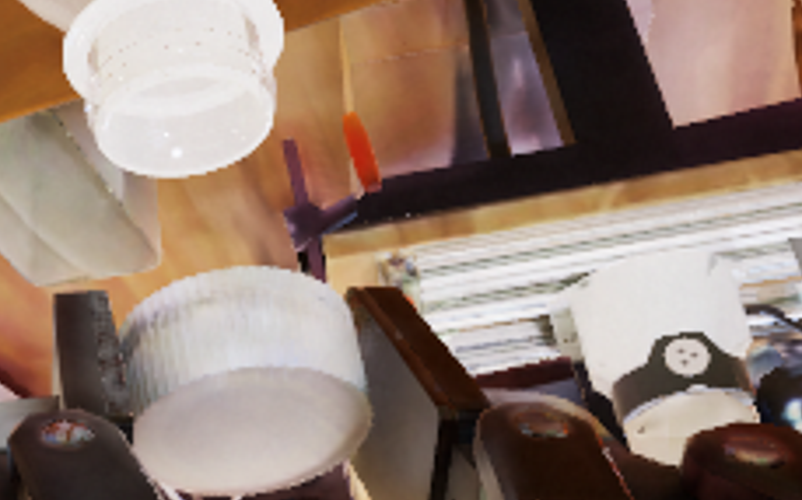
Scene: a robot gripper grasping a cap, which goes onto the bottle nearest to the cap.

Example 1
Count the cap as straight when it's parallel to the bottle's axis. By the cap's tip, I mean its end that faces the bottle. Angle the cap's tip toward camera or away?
toward

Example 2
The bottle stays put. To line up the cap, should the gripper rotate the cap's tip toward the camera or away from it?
Rotate the tip 10° toward the camera.

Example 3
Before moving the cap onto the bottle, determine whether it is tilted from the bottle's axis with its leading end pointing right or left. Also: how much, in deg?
Left, 2°

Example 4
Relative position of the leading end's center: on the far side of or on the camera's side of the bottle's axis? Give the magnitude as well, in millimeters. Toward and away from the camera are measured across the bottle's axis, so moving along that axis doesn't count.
0 mm
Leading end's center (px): (231, 339)
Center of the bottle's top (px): (184, 128)
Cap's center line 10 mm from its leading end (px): (243, 405)
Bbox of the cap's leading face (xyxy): [112, 263, 351, 406]
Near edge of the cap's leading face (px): (220, 265)
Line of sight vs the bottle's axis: 55°
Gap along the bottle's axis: 34 mm
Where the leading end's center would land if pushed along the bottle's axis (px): (198, 124)
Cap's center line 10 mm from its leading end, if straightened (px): (242, 411)
